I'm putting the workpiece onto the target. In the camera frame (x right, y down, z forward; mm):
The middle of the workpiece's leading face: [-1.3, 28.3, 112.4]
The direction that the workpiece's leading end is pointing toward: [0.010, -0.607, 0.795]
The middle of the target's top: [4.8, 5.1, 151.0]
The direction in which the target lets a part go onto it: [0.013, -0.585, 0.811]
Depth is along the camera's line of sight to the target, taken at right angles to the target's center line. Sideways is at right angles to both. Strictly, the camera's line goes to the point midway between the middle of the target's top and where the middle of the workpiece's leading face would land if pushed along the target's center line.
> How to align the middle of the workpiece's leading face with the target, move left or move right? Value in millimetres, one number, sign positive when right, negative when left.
5.5
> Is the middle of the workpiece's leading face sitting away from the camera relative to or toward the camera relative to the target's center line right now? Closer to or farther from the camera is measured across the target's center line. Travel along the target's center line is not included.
toward
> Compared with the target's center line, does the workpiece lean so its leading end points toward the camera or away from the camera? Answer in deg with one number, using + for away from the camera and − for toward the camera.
-2
